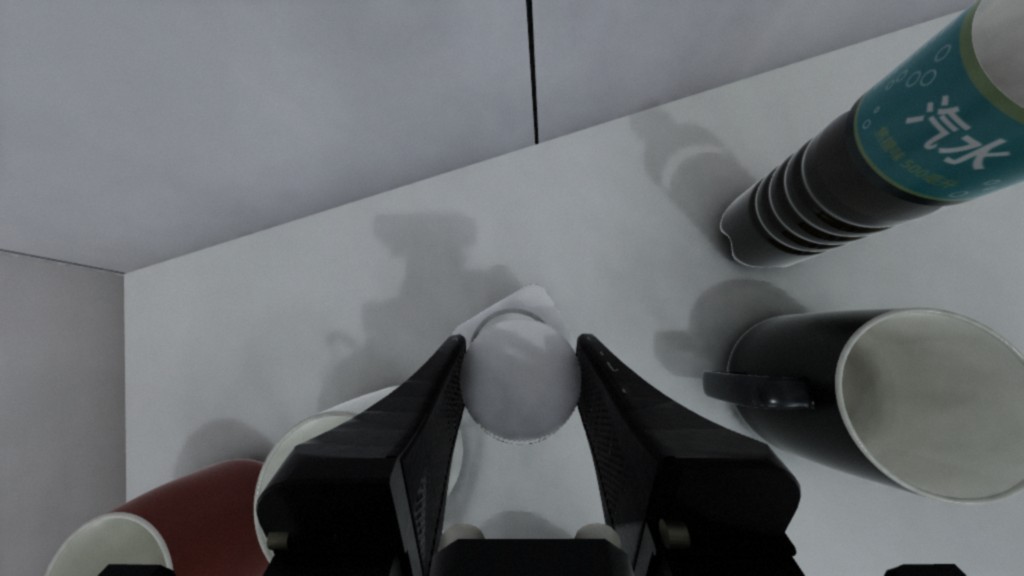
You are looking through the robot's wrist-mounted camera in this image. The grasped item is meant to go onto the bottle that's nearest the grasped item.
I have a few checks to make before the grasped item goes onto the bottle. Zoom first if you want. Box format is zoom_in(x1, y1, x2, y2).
zoom_in(410, 270, 710, 570)
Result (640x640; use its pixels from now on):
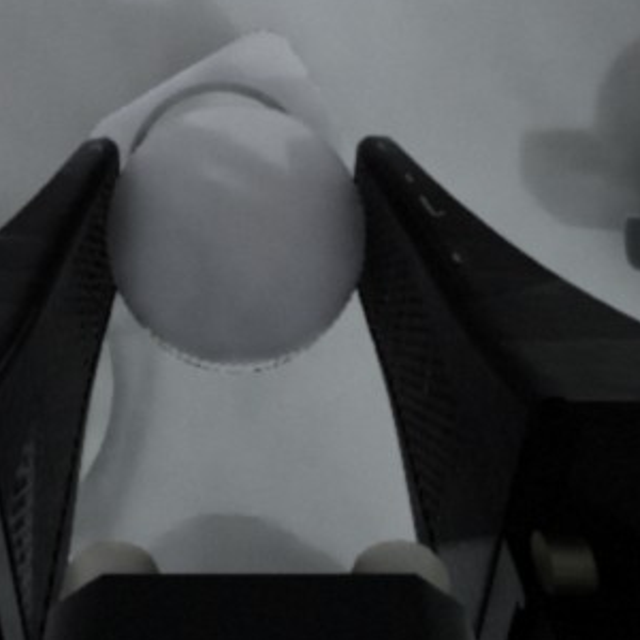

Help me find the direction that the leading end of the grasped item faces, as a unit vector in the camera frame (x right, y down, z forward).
[0.01, 0.47, 0.88]

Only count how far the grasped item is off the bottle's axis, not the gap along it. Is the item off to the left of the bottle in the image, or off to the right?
It's off to the right.

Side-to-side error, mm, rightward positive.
3.9 mm

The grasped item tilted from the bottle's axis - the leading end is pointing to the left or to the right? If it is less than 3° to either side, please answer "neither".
Left

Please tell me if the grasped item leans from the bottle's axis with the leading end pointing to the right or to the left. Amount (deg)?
Left, 5°

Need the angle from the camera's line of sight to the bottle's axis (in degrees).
6°

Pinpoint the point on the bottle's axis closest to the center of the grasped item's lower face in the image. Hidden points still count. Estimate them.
x=213, y=175

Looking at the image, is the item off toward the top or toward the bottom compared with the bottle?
It's off toward the bottom of the image.

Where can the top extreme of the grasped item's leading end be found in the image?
x=233, y=132

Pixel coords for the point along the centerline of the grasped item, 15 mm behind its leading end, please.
x=235, y=223

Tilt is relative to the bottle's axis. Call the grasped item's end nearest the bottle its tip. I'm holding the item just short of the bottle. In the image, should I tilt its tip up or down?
Up

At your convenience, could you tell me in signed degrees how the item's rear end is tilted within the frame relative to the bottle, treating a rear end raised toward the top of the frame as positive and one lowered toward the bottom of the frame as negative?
+17°

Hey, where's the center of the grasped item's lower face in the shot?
x=234, y=243

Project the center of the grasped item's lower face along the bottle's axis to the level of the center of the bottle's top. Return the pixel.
x=238, y=239

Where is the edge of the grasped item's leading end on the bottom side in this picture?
x=235, y=373

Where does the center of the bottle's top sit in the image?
x=218, y=175

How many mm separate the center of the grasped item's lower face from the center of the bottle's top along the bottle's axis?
Unclear when looking along the axis: probably 5 to 20 mm. A side view would settle it.
